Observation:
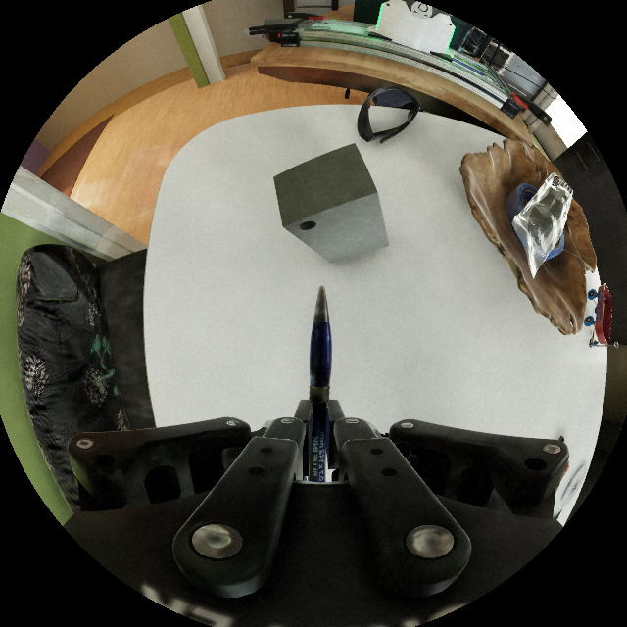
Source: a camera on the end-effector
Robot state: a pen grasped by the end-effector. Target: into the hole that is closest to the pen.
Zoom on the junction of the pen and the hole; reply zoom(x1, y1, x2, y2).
zoom(220, 180, 400, 360)
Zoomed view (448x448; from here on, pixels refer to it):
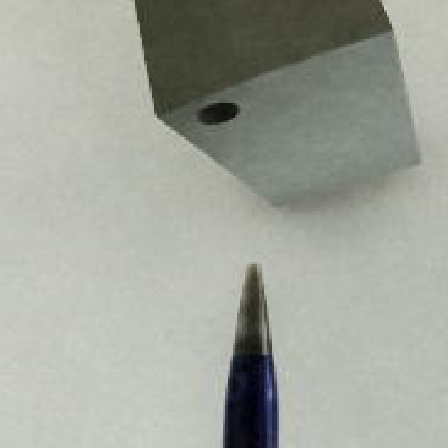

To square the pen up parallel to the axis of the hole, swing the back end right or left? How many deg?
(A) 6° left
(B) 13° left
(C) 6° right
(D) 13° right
D

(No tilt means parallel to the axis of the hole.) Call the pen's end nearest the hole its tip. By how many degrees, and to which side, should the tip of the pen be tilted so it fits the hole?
13° to the left

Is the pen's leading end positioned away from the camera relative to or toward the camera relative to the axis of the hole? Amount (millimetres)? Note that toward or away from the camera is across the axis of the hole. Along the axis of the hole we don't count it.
6 mm away
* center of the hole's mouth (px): (217, 113)
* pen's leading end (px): (253, 264)
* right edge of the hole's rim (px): (239, 108)
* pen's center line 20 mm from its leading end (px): (252, 360)
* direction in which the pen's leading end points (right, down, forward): [0.02, -0.99, 0.11]
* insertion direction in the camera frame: [-0.21, -0.97, 0.12]
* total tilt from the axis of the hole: 13°
